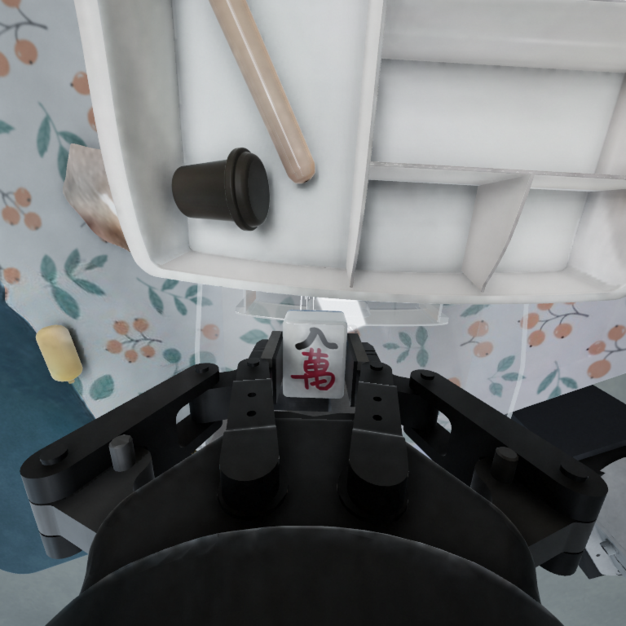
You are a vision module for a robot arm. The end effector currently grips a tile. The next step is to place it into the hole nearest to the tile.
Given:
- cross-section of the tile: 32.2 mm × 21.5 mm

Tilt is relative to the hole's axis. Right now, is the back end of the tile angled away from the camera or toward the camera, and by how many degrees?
Away from the camera, 2 degrees
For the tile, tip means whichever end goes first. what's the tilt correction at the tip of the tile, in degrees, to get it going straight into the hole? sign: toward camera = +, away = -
-2°
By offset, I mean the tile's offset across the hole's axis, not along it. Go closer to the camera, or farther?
Farther.
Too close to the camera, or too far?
Too close.
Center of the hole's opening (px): x=300, y=397
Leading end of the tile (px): x=313, y=388
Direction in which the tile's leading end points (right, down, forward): [-0.02, 0.96, 0.27]
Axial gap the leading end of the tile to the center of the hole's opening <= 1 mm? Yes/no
No
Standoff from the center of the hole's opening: 0.76 cm
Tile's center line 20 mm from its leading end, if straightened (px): x=314, y=356
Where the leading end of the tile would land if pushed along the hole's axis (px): x=313, y=400
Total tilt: 2°
